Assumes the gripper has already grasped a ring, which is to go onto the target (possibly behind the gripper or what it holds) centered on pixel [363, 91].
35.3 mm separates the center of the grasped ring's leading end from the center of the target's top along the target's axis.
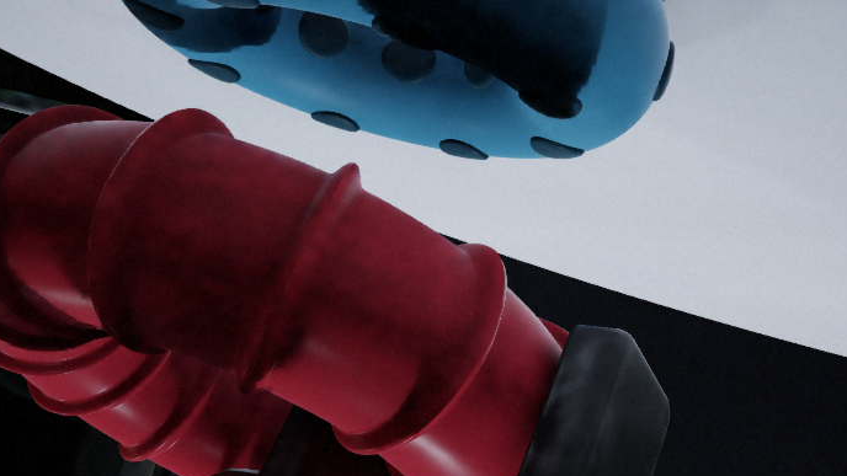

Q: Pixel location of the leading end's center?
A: (315, 287)

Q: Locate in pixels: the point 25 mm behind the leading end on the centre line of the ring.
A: (238, 437)

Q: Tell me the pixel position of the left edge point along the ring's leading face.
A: (55, 166)

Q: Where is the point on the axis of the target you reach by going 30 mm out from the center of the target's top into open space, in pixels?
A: (315, 260)

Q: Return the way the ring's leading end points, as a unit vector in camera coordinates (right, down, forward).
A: [0.36, -0.82, 0.45]

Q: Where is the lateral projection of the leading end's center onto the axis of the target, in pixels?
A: (307, 290)

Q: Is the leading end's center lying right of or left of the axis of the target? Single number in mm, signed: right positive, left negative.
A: 1.0

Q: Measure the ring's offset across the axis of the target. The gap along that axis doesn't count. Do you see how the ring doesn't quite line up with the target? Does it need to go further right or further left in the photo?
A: It needs to go further left.

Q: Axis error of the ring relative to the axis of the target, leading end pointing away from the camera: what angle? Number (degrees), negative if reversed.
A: 20

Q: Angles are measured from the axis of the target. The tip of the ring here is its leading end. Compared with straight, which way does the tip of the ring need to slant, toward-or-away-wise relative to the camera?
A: Toward the camera

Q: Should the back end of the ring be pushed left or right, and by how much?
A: Right, 10°

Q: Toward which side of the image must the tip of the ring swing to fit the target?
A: Left

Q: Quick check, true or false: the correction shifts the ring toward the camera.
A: False
